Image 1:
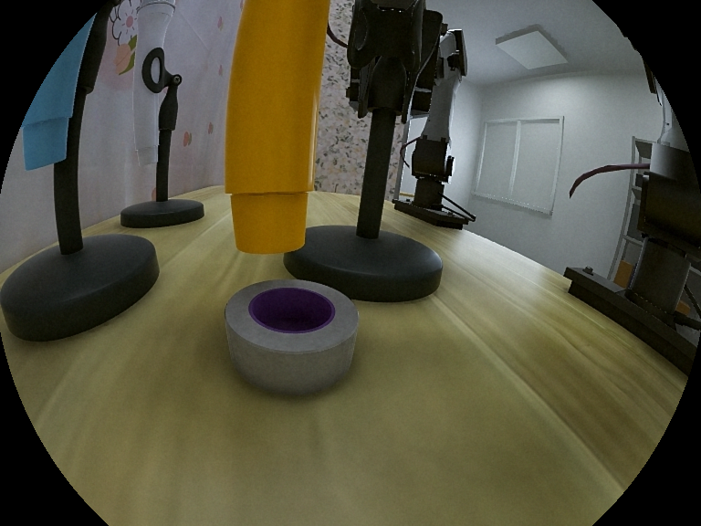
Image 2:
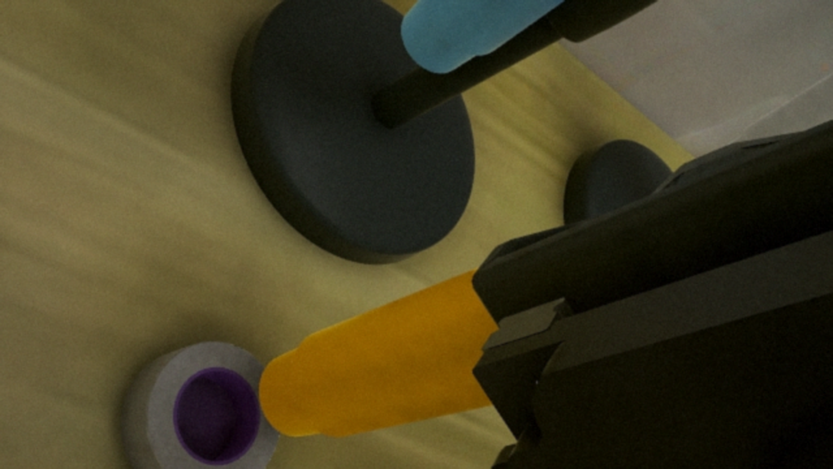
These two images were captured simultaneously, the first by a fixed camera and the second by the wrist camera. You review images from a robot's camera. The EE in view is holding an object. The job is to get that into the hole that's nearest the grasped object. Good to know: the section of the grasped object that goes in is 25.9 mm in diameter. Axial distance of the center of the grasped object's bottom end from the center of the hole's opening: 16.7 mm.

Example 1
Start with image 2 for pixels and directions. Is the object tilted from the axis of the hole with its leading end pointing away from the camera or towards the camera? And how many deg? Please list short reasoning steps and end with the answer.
If it were straight, the object would be seen about 34° from end-on
It's seen about 40° from end-on
Its back end leans 40 - 34 = 6° away from the camera, so its leading end points towards the camera
Final answer: 6° towards
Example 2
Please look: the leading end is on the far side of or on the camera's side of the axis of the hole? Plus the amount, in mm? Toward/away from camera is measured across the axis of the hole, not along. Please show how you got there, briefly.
Image 2: leading end at (291, 395), hole at (218, 415)
Image 1: leading end at (270, 245), hole at (292, 307)
Let g be the gap along the axis, d the offset away from image 2's camera, and s the offset downward in image 2
s ≈ -1.0 mm
In image 2 it looks 21.7 mm out along the axis: 0.49 g + 0.87 d = 21.7
In image 1 it looks 20.9 mm out along the axis: 0.86 g + 0.44 d + 0.27 s = 20.9
Solving: g = 16.7 mm, d = 15.6 mm
Final answer: 15.6 mm to the far side
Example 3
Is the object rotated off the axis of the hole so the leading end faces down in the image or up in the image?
Down
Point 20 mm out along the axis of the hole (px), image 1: (294, 249)
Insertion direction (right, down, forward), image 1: [-0.14, 0.93, 0.34]
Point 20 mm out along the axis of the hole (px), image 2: (253, 407)
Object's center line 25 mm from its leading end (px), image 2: (346, 378)
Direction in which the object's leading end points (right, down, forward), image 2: [-0.72, 0.31, 0.63]
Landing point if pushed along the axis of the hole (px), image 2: (261, 402)
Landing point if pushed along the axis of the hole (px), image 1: (269, 288)
